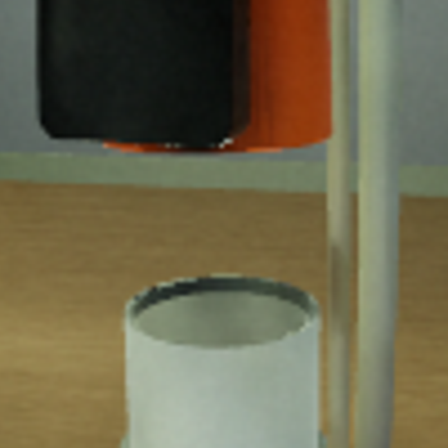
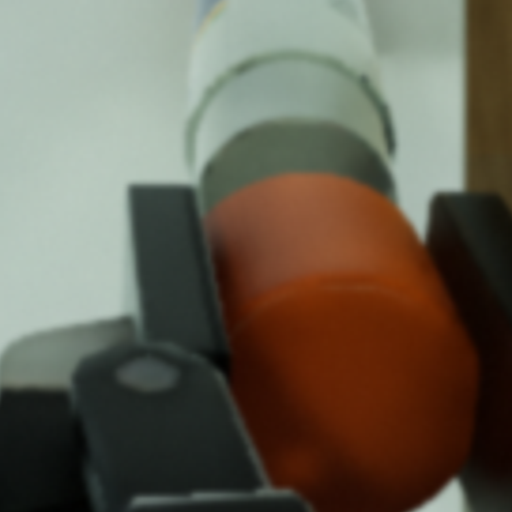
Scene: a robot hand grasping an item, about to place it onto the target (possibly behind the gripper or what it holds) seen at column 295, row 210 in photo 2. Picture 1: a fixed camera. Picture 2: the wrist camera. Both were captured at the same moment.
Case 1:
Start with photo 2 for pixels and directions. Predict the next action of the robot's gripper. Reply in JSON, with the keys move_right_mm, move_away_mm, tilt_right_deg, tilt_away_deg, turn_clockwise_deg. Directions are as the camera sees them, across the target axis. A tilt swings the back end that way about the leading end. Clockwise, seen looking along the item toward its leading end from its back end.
{"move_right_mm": 0.2, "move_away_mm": 0.3, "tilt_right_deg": -6, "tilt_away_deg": 1, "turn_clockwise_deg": 0}
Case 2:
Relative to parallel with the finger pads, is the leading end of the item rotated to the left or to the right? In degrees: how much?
1 deg right
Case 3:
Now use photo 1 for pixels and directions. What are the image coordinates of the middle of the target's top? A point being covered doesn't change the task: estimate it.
(221, 308)
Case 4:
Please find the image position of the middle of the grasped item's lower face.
(215, 137)
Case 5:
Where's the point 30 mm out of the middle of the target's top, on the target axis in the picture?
(217, 66)
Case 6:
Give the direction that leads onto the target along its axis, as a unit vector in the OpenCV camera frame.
[0.03, 0.97, 0.23]
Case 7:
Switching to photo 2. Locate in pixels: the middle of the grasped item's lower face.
(300, 292)
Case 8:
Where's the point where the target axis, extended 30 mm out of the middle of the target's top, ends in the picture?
(306, 334)
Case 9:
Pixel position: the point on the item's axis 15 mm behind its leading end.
(322, 359)
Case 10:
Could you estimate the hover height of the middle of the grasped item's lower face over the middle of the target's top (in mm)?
22
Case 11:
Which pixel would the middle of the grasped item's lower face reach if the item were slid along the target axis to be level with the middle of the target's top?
(293, 208)
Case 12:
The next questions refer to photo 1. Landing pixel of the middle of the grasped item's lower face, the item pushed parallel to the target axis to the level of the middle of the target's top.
(219, 309)
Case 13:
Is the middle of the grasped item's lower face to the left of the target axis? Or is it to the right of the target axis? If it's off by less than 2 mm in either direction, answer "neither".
neither
